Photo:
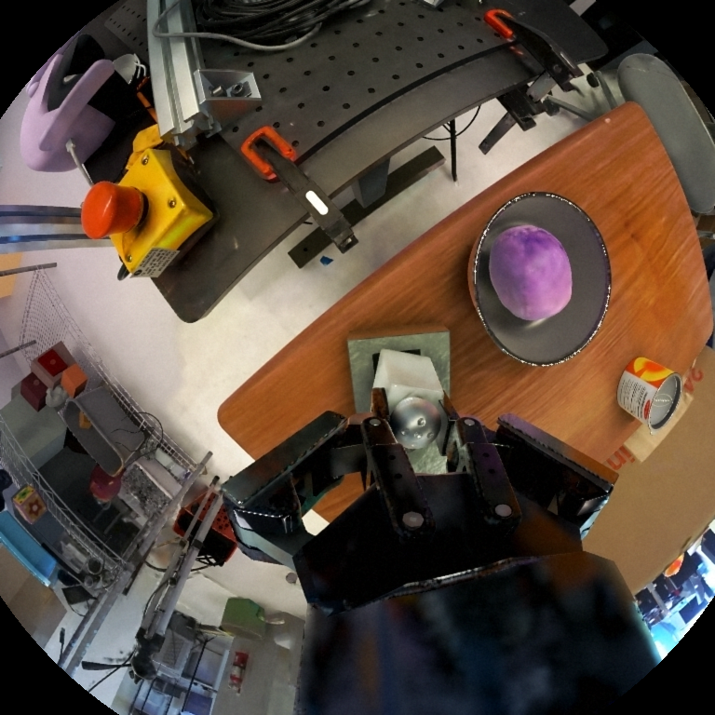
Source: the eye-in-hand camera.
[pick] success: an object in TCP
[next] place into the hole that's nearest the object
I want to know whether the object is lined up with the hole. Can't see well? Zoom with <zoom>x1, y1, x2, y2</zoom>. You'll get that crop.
<zoom>340, 320, 480, 460</zoom>
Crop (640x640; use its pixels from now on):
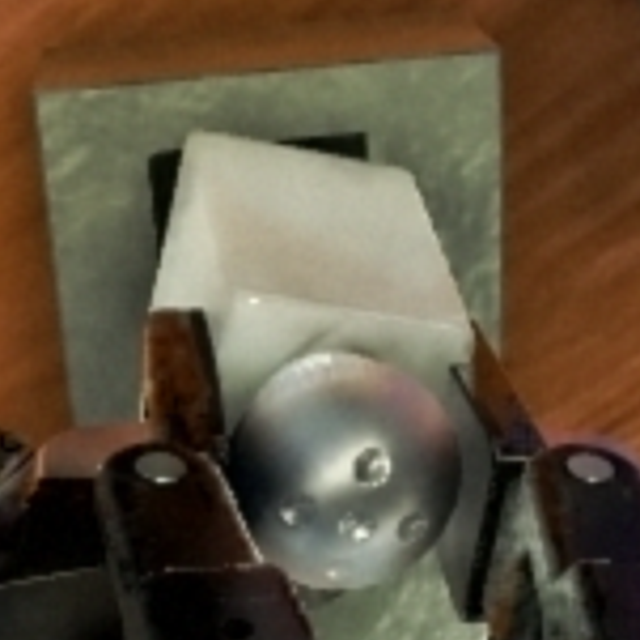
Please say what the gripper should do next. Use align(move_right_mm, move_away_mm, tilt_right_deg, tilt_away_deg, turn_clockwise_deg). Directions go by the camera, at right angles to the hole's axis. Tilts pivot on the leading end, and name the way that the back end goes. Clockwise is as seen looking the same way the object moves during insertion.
align(-0.4, -0.3, 0, 1, -16)
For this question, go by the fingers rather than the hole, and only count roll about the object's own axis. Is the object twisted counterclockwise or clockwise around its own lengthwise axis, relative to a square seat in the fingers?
Clockwise
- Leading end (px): (277, 256)
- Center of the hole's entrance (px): (273, 253)
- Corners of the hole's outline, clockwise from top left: (146, 152), (384, 130), (391, 347), (166, 370)
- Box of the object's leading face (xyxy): [142, 125, 413, 377]
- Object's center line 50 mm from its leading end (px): (320, 401)
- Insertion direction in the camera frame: [0.03, -0.31, 0.95]
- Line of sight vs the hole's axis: 22.4°
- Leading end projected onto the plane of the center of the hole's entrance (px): (276, 255)
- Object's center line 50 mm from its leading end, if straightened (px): (321, 410)
